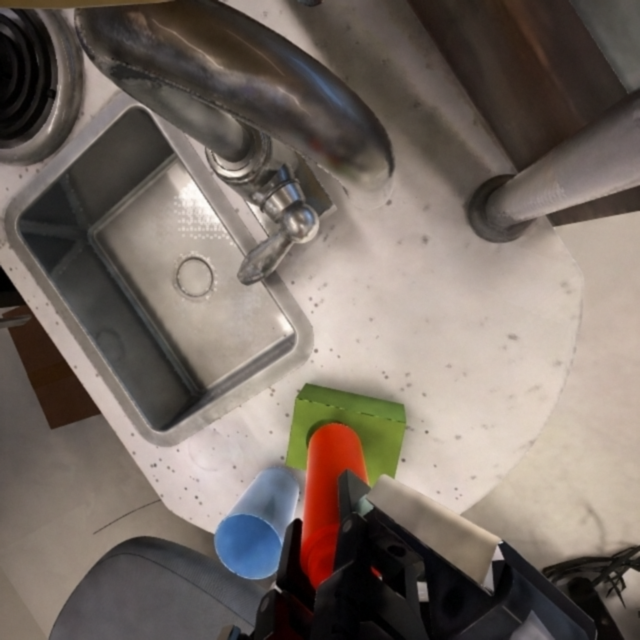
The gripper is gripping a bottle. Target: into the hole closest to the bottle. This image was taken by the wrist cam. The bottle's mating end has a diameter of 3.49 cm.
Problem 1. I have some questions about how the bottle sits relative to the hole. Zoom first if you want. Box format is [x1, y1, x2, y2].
[280, 370, 420, 510]
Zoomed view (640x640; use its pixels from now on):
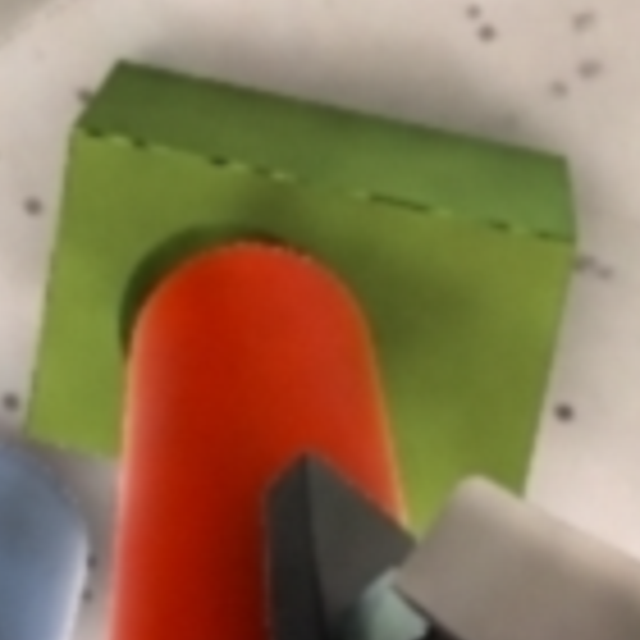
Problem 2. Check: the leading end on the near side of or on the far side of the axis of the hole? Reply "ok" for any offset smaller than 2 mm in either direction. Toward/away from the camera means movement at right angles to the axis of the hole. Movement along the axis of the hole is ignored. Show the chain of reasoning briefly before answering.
Leading end at (250, 354), hole at (230, 334)
Gap along the axis ≈ 16.6 mm
Pushed straight in, it lands at (265, 300)
Its miss has a component of 43.1 px to the near side
Scale that way ≈ 6.04 px/mm
Offset = 43.1 / 6.04 = 7.1 mm
Final answer: near side
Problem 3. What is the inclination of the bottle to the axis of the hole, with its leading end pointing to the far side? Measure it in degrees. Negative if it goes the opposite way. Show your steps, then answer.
Leading end at (250, 354)
30 mm back along its center line: (260, 471)
If it were straight, that would be at (217, 472)
The difference has a component of 13.9 px to the near side
At about 7.29 px/mm, that's 13.9 / 7.29 = 1.9 mm
Its tail end leans asin(1.9 / 30) = 4° that way, so its leading end points to the far side
Final answer: 4
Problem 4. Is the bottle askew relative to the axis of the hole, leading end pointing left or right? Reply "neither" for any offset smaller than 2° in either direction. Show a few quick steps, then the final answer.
Leading end at (250, 354)
30 mm back along its center line: (260, 471)
If it were straight, that would be at (217, 472)
The difference has a component of 41.6 px right
At about 8.15 px/mm, that's 41.6 / 8.15 = 5.1 mm
Its tail end leans asin(5.1 / 30) = 10° that way, so its leading end points left
Final answer: left
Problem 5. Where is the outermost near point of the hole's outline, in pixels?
(261, 229)
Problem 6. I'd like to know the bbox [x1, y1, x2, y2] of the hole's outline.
[119, 223, 344, 442]
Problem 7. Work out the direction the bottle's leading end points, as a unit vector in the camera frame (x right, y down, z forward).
[0.00, -0.13, 0.99]
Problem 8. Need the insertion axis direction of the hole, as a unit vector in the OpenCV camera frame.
[0.18, -0.14, 0.97]
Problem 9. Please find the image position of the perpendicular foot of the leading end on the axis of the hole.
(213, 389)
